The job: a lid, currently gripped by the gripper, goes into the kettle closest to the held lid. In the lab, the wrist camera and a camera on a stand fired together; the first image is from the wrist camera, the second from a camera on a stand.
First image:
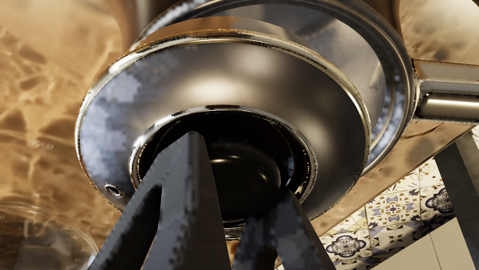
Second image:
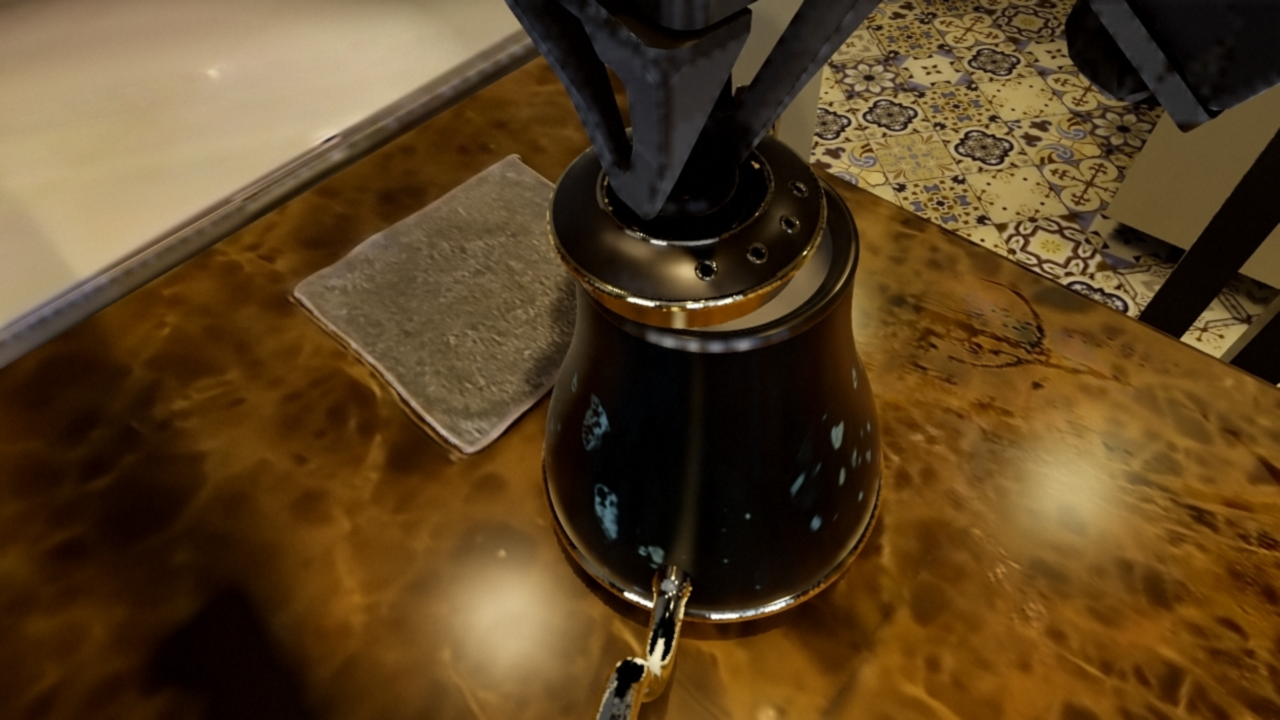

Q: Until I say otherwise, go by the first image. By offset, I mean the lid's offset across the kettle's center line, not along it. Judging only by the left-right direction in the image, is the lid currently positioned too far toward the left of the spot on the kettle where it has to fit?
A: Yes

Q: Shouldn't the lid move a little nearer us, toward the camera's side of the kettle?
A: No
